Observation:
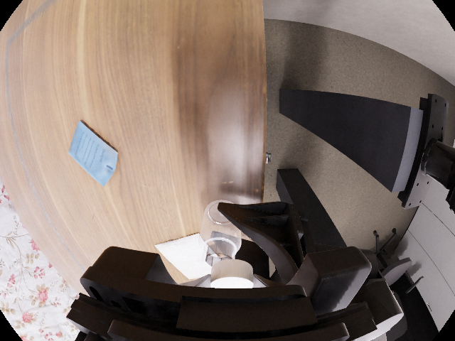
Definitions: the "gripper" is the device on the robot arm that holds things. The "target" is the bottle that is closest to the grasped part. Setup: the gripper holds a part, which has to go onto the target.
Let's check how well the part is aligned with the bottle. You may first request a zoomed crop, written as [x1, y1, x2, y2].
[180, 210, 280, 310]
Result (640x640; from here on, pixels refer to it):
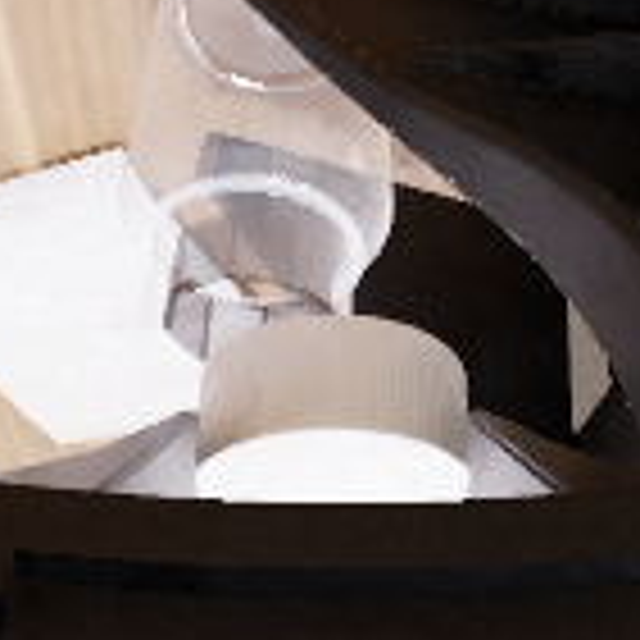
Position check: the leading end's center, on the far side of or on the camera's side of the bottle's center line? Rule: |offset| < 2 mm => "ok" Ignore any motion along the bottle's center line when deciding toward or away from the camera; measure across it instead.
camera's side
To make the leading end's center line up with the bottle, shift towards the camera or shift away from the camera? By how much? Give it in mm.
6 mm away
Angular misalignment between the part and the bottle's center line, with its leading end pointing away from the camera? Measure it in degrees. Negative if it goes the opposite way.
-1.7
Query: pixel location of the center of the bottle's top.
[244, 325]
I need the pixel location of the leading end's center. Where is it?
[332, 386]
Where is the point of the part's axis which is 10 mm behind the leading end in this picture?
[332, 447]
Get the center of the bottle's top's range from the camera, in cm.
18.5 cm
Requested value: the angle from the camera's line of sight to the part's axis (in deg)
58.2
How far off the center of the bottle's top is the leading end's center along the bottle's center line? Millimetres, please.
14 mm
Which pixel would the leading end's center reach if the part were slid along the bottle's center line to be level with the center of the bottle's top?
[334, 308]
